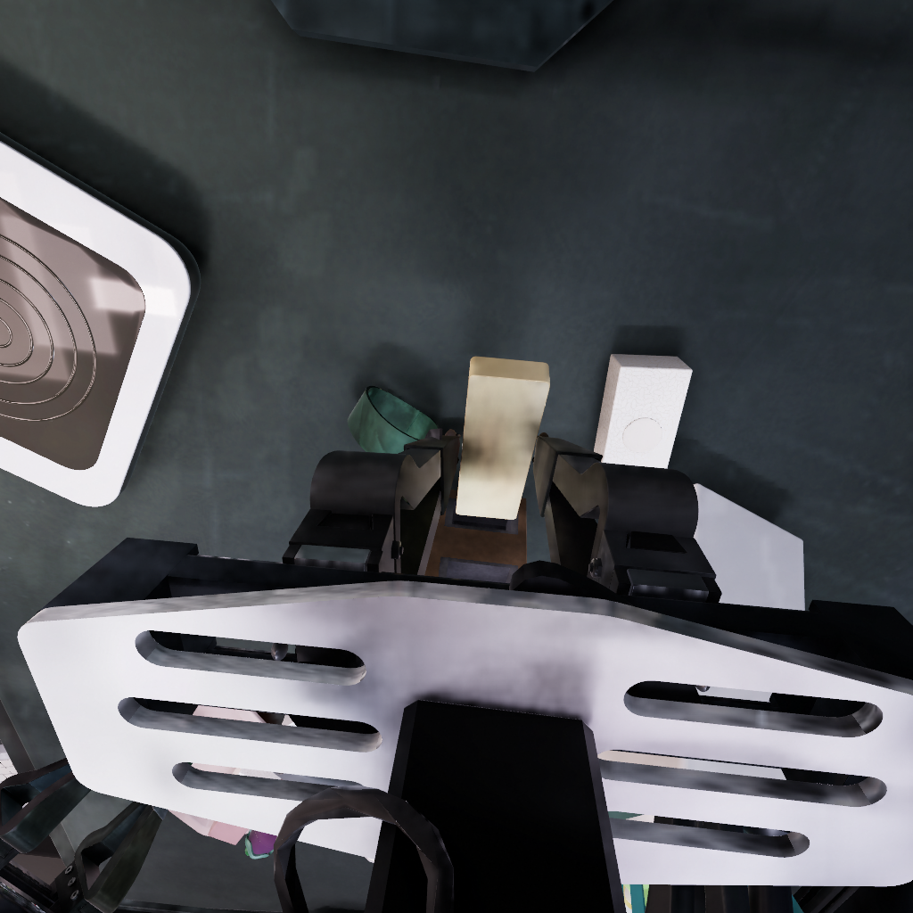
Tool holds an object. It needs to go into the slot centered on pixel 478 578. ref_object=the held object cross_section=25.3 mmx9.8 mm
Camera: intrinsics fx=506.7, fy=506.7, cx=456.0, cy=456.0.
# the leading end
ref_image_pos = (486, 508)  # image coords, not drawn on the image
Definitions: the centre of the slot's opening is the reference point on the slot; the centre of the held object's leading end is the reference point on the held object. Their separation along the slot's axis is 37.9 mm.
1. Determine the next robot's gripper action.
Shift the object 3.6 mm right and 12.4 mm toward the camera. Then slide it straight in.
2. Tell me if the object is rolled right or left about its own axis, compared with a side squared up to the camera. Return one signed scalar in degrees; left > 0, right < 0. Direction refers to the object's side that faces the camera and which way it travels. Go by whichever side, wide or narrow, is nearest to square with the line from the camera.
-6
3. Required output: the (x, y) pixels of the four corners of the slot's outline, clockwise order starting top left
(448, 560), (510, 567), (510, 595), (445, 588)
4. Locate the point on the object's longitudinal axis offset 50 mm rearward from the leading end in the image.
(500, 425)
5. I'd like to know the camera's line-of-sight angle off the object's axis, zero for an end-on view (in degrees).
36°
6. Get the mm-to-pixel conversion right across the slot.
2.2
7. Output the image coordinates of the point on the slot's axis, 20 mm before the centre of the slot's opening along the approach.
(483, 556)
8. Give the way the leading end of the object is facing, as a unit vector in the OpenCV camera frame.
[-0.06, 0.66, 0.75]
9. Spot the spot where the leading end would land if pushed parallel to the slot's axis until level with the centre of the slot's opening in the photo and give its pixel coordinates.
(476, 553)
